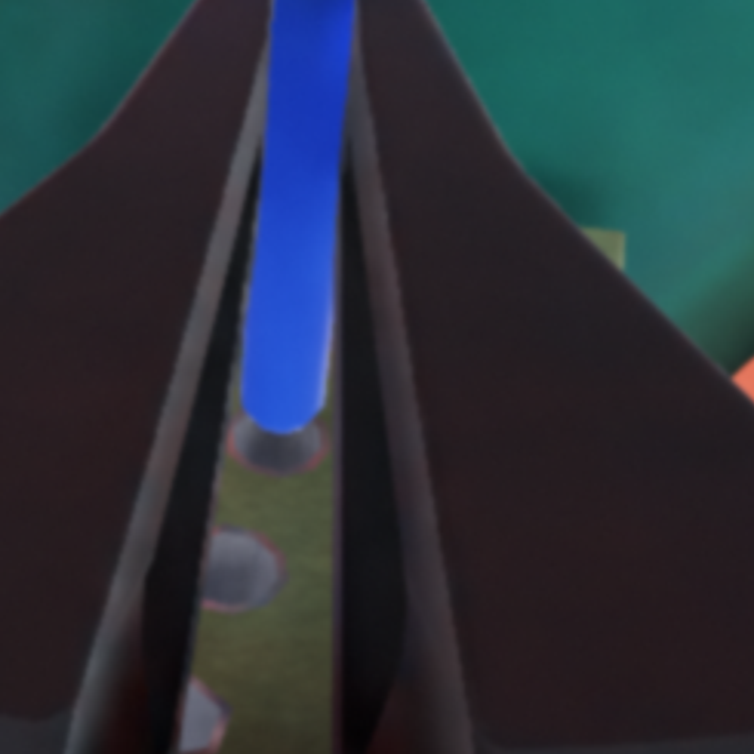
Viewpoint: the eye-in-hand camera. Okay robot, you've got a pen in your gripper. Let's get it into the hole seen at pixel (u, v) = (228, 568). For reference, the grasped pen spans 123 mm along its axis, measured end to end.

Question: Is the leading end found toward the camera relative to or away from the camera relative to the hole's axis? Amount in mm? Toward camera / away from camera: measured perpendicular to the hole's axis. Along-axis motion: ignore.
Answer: Away, 9.2 mm
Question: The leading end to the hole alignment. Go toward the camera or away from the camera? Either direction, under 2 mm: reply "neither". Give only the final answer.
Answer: Toward
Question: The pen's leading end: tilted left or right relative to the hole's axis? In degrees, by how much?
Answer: Right, 1°
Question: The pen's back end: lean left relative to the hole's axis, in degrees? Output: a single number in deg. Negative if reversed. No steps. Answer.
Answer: +1
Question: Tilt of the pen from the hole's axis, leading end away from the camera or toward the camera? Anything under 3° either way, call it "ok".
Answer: ok
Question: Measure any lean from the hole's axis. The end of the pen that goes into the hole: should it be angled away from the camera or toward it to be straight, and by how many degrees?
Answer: Toward the camera, 2°
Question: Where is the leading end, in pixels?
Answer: (280, 412)
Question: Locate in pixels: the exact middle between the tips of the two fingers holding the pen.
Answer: (313, 0)
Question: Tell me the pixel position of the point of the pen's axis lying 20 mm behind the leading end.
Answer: (292, 272)
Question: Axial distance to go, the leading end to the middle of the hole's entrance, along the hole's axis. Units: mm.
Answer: 15.2 mm
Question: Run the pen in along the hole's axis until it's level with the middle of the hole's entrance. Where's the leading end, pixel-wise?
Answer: (270, 504)
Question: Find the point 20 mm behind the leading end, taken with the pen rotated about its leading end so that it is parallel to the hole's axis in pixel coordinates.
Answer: (296, 269)
